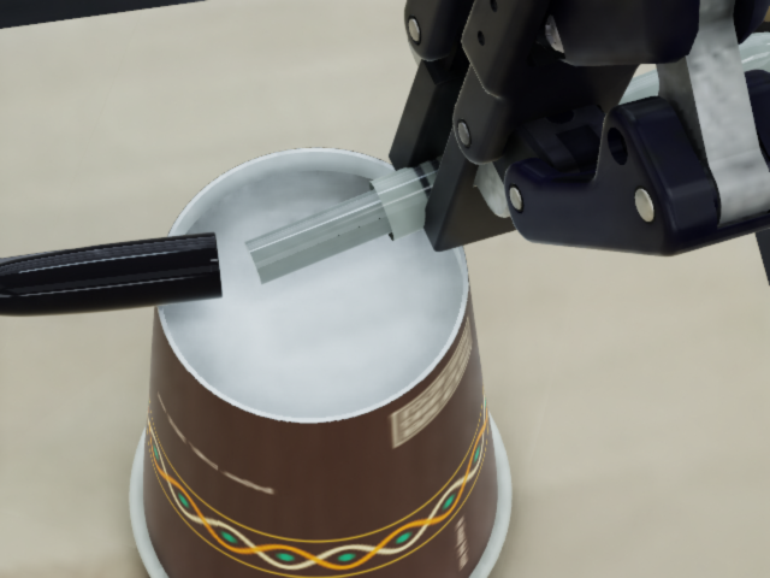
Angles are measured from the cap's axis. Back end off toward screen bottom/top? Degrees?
Toward screen top, 15°
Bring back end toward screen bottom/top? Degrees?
Toward screen bottom, 15°
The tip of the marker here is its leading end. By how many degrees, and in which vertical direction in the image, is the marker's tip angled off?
15° down
